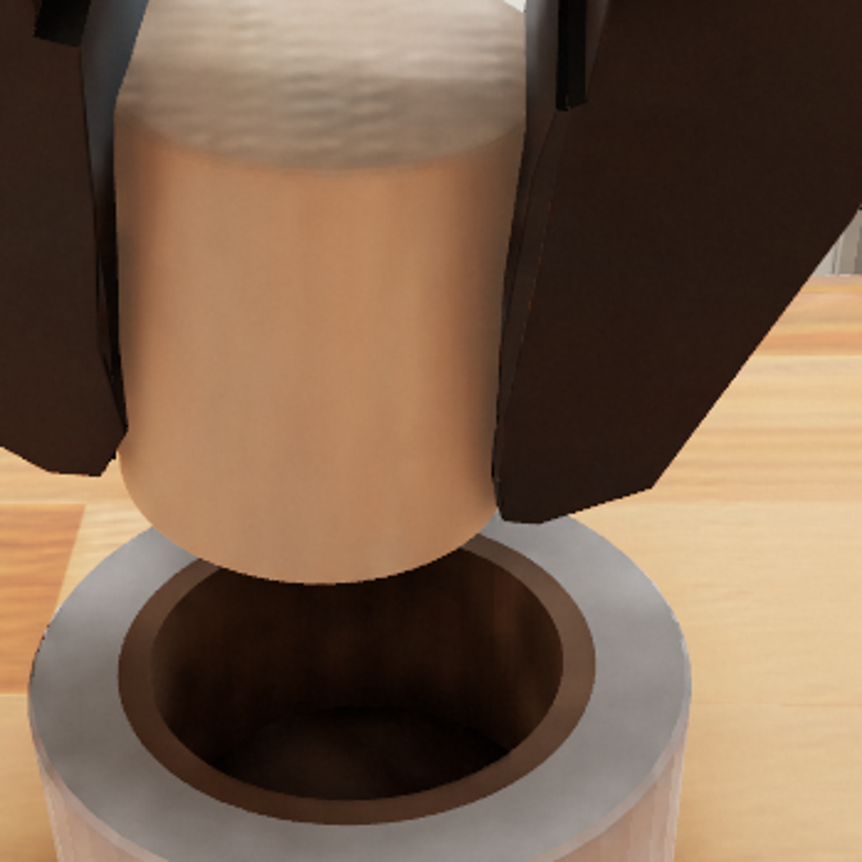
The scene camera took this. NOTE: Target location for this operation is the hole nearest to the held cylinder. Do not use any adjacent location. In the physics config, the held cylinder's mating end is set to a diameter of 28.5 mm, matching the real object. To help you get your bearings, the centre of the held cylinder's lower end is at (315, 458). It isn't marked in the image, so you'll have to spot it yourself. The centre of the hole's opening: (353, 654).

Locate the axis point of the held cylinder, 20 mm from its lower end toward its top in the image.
(321, 210)
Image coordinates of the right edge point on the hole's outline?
(562, 642)
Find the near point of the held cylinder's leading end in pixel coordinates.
(320, 588)
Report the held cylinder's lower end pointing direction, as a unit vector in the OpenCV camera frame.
[0.01, 0.72, 0.69]
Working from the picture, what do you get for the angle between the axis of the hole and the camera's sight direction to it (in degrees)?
50
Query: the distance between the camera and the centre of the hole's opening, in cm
12.9 cm
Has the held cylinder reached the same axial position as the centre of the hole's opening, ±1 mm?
no
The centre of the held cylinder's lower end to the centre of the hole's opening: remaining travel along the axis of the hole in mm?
12 mm
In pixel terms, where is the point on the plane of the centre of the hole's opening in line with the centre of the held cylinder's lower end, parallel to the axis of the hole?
(323, 585)
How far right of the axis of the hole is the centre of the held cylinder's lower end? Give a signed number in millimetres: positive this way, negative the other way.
-2
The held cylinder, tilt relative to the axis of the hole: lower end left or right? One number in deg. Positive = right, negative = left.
-4
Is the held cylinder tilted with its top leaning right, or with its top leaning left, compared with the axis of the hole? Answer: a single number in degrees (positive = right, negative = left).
4
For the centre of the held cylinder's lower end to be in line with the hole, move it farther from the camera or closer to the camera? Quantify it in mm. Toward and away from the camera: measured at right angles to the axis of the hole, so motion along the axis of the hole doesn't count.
8 mm closer
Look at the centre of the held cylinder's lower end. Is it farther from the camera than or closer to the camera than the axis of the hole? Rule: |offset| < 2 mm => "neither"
farther
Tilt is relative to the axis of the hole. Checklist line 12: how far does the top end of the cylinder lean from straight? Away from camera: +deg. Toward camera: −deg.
-4°
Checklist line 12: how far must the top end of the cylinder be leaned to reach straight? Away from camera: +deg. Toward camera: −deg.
4°
